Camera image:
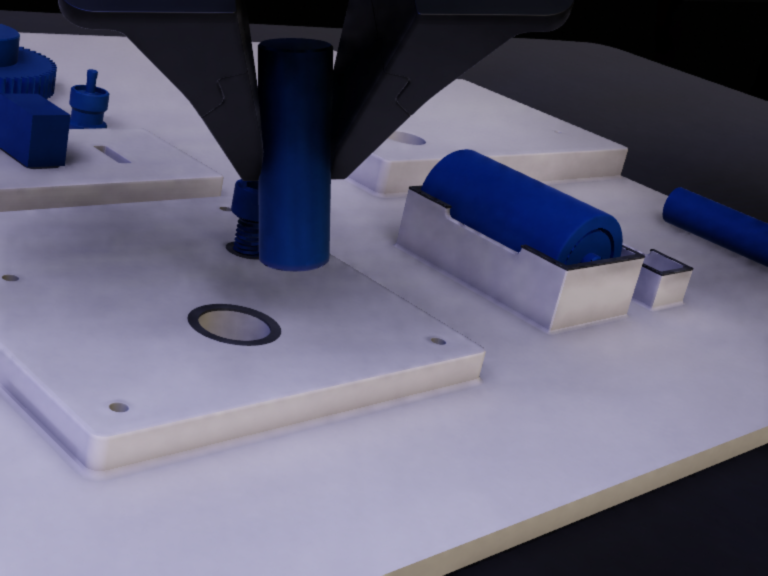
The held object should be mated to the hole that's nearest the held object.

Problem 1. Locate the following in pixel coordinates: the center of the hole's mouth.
(234, 324)
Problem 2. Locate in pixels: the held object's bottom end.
(294, 260)
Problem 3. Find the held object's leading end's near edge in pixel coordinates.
(292, 272)
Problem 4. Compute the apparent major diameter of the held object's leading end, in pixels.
70 px
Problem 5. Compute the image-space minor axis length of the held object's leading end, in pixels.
24 px
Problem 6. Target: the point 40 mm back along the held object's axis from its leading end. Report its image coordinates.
(295, 86)
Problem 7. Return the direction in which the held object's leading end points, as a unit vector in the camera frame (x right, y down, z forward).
[-0.03, 0.93, 0.36]
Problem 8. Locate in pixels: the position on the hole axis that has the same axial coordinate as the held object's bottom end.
(247, 250)
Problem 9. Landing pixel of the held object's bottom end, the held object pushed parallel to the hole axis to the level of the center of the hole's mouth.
(280, 333)
